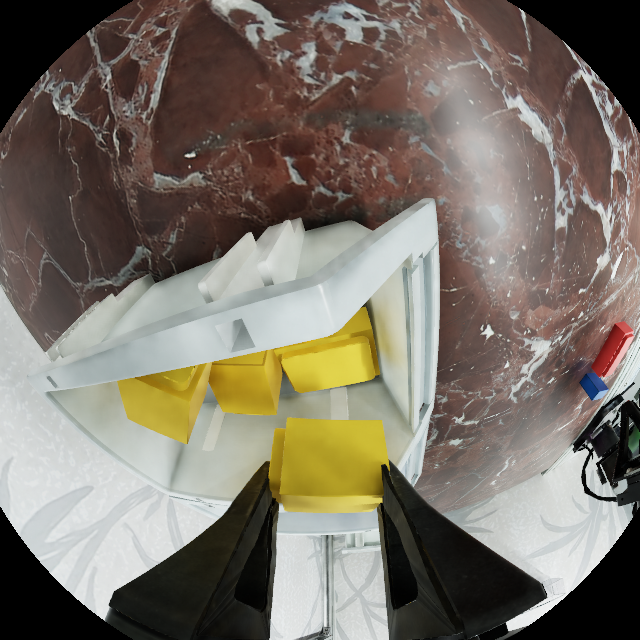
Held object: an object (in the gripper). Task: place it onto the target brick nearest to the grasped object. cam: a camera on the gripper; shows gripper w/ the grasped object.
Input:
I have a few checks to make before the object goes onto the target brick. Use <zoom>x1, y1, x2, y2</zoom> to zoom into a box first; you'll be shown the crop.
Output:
<zoom>190, 310, 430, 550</zoom>
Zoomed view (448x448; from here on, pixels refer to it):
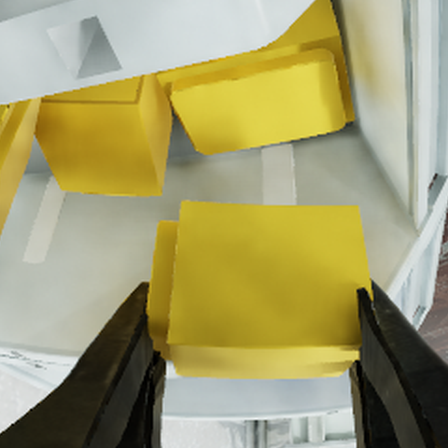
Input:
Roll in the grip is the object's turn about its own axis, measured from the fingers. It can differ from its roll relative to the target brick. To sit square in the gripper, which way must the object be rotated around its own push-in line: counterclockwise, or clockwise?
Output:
It must be rotated counterclockwise, by 6 degrees.
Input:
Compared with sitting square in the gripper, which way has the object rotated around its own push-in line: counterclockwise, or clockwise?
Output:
It has rotated clockwise, by 6 degrees.
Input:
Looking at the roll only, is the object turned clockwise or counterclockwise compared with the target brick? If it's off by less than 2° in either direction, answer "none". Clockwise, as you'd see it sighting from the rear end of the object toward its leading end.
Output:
Clockwise
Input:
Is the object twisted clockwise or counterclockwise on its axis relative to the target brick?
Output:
Clockwise
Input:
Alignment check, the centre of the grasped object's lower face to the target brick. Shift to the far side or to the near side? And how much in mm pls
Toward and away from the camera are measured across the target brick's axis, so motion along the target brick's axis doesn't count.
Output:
13 mm to the near side
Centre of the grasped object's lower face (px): [263, 237]
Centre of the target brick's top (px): [260, 113]
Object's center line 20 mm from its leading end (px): [265, 315]
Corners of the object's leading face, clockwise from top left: [181, 199], [358, 204], [328, 264], [185, 261]
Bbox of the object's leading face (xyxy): [181, 199, 358, 264]
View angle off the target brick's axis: 46°
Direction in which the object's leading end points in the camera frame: [0.01, -0.59, 0.81]
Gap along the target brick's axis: 30 mm
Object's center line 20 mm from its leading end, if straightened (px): [266, 314]
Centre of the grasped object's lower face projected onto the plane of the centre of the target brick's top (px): [260, 145]
